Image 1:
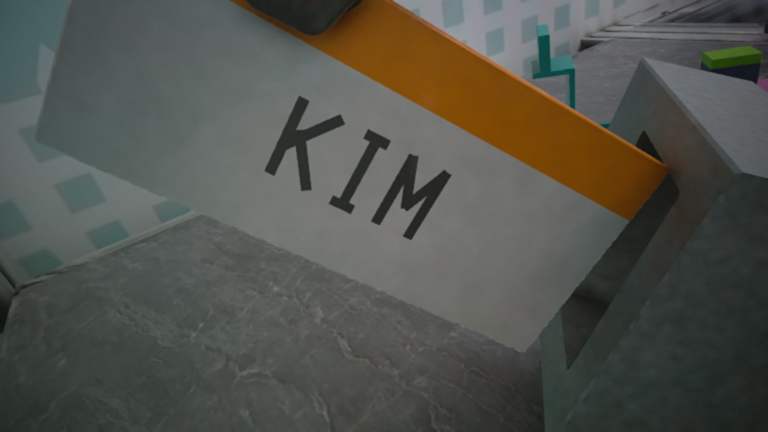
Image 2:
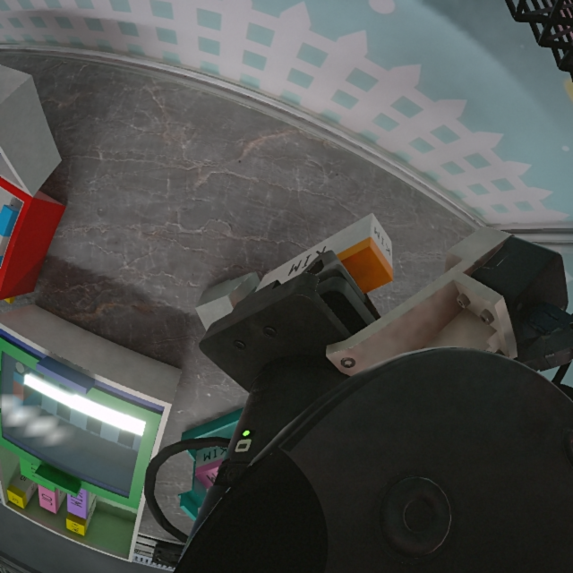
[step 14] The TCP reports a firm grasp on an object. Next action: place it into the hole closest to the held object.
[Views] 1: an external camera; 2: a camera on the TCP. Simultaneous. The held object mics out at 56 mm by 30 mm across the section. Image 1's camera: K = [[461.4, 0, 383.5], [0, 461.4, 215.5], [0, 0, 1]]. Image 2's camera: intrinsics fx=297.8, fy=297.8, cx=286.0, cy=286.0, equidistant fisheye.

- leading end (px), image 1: (566, 242)
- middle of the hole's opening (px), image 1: (604, 253)
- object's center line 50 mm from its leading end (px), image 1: (403, 157)
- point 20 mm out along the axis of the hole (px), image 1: (531, 234)
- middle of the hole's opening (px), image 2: (255, 310)
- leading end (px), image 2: (264, 304)
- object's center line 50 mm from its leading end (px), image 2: (307, 282)
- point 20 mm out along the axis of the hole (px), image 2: (275, 303)
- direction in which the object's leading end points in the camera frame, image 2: [-0.73, 0.39, 0.56]
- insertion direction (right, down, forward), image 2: [-0.91, 0.34, 0.23]
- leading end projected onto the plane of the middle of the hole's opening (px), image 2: (253, 308)
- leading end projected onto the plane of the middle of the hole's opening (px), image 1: (611, 254)

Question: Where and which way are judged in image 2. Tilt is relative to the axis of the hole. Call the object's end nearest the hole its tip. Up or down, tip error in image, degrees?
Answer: Down 5°

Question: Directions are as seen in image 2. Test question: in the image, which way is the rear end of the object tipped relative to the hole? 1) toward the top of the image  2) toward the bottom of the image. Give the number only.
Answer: 1

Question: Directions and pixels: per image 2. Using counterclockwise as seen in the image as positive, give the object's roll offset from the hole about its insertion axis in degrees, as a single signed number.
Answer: 15

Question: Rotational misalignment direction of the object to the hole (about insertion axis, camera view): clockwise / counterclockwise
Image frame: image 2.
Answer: counterclockwise

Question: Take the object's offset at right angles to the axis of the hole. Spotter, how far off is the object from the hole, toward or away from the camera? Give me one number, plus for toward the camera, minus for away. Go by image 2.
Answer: +3 mm

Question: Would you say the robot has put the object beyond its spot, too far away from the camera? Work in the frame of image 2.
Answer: No

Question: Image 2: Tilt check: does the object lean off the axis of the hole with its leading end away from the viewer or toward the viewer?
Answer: away

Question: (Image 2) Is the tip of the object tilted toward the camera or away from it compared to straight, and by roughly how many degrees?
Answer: Away from the camera, 21°

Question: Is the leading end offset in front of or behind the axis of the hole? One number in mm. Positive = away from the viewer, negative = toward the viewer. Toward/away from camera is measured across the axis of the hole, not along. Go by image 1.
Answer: -4

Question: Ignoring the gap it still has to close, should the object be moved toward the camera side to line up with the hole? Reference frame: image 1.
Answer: No
